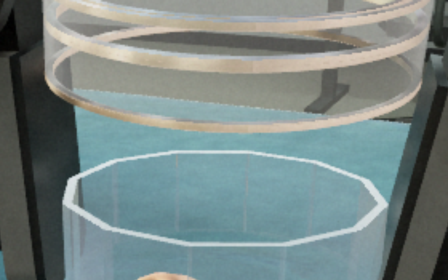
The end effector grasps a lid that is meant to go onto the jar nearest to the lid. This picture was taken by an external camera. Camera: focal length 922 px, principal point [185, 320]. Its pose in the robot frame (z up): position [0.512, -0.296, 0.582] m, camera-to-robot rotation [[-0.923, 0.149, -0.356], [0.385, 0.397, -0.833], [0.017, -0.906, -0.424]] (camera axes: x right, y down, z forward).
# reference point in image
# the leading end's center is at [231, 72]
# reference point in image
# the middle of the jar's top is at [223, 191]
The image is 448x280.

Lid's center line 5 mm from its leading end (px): [232, 38]
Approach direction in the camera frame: [-0.02, 0.91, 0.42]
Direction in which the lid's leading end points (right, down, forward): [-0.01, 0.86, 0.51]
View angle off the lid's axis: 75°
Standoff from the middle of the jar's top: 16.7 mm
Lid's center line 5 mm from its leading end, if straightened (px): [232, 38]
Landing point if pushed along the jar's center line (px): [227, 182]
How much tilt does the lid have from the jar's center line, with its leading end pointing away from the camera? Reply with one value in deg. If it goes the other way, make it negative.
+5
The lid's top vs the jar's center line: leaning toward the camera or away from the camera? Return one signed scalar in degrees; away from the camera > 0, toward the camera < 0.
-5
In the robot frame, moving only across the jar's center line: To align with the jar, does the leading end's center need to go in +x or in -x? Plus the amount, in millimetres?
2.7 mm +x
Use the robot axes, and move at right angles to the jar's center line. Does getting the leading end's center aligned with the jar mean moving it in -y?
No
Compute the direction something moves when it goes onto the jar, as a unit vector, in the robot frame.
[0.00, 0.00, -1.00]
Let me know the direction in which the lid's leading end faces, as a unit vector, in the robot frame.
[-0.05, -0.08, -1.00]
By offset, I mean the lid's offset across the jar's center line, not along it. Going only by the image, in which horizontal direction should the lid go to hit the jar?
Leftward
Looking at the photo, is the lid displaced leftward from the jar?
No
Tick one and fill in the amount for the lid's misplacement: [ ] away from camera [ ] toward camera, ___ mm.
Away from camera, 4.9 mm
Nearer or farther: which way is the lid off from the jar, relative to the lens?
Farther
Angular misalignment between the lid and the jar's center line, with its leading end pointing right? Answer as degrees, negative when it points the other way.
0
